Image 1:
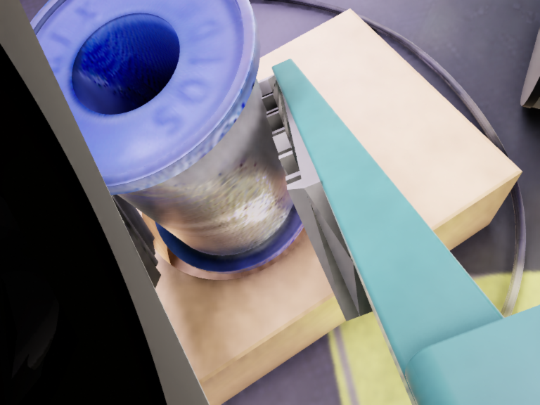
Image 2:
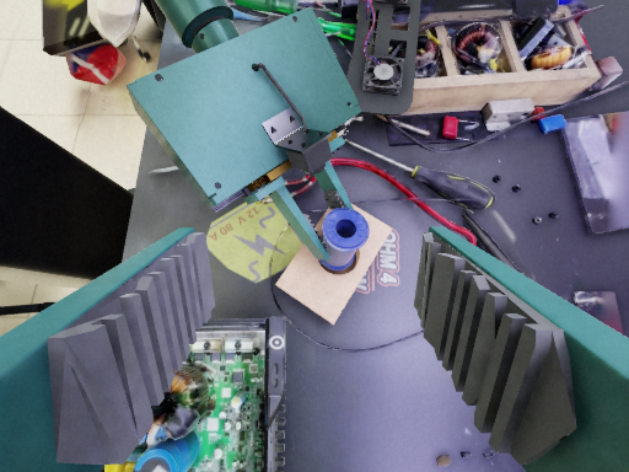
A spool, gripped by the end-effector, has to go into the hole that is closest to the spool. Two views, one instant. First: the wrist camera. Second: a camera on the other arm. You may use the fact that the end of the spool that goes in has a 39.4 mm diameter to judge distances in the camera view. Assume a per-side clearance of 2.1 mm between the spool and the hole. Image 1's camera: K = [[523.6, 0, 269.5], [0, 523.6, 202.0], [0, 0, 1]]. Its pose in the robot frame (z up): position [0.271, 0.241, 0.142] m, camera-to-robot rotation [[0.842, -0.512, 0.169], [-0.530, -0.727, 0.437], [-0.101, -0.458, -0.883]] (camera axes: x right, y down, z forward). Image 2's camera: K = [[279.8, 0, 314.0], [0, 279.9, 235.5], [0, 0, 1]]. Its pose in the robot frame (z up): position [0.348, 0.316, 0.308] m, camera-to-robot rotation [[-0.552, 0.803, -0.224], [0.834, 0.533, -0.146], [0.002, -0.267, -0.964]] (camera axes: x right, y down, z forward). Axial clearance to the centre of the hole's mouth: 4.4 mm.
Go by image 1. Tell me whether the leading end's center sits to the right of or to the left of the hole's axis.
Right

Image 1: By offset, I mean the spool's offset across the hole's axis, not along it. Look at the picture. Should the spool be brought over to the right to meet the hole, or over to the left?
left

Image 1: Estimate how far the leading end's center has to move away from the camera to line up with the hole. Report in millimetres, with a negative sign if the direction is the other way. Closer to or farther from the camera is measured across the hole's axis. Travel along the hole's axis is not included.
2.3

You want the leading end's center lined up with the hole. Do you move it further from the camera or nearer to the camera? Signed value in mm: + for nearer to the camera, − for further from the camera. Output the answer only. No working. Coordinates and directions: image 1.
-2.3

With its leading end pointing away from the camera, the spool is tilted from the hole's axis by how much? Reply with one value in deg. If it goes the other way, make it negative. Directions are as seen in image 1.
3

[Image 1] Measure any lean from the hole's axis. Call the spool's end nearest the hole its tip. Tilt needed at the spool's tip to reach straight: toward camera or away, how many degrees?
Toward, 3°

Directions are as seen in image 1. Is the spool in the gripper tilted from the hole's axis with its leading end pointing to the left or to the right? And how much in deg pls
10° right

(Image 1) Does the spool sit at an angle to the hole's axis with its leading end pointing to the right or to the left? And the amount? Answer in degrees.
10° right
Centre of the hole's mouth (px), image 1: (228, 194)
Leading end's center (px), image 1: (233, 192)
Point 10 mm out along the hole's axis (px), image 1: (220, 174)
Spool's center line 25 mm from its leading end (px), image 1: (193, 144)
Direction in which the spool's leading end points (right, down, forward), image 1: [0.25, 0.35, 0.90]
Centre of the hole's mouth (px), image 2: (338, 253)
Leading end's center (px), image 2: (336, 251)
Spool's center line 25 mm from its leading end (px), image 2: (340, 241)
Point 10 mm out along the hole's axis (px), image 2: (339, 251)
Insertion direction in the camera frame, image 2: [0.00, 0.27, 0.96]
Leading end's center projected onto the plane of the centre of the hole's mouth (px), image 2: (335, 252)
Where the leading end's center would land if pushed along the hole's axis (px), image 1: (236, 200)

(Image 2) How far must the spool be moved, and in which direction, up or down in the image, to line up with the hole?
0.7 mm down

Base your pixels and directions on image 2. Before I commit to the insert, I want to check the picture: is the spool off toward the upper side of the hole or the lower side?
It's off toward the upper side in the picture.
